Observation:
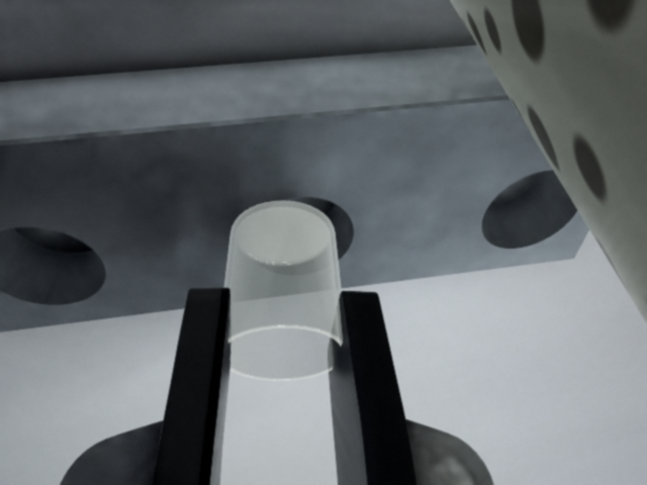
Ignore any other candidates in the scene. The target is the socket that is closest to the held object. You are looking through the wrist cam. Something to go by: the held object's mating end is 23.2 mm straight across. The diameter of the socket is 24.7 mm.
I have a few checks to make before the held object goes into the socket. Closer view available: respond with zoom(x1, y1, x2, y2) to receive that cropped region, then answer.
zoom(120, 130, 440, 450)
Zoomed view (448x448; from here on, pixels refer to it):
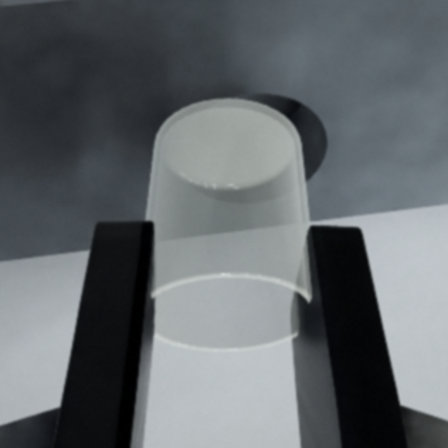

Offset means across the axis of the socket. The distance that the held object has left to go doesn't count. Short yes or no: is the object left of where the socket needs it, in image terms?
Yes

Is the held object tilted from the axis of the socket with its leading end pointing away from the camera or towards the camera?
Towards

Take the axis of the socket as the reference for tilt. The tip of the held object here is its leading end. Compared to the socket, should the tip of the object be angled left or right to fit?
Left.

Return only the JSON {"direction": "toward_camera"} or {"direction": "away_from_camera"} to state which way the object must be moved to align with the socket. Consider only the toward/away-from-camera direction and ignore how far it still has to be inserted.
{"direction": "away_from_camera"}

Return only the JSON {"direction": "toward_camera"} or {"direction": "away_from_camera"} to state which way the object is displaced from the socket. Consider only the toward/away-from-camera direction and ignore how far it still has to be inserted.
{"direction": "toward_camera"}

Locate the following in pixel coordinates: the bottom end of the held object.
(228, 144)

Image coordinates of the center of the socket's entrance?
(253, 152)

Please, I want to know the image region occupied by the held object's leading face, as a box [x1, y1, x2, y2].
[155, 94, 300, 186]

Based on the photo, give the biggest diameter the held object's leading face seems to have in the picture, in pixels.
145 px

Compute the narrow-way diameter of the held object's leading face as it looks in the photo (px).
91 px

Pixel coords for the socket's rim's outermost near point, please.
(244, 94)

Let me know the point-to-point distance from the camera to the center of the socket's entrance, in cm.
10.8 cm

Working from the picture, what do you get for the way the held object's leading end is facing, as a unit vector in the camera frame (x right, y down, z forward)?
[-0.05, -0.79, 0.61]

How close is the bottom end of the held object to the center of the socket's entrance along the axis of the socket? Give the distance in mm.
2.0 mm

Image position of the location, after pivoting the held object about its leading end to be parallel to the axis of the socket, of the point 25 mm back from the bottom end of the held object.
(246, 275)

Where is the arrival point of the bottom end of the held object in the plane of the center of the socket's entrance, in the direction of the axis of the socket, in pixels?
(227, 136)

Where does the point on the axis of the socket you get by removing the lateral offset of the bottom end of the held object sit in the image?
(254, 161)
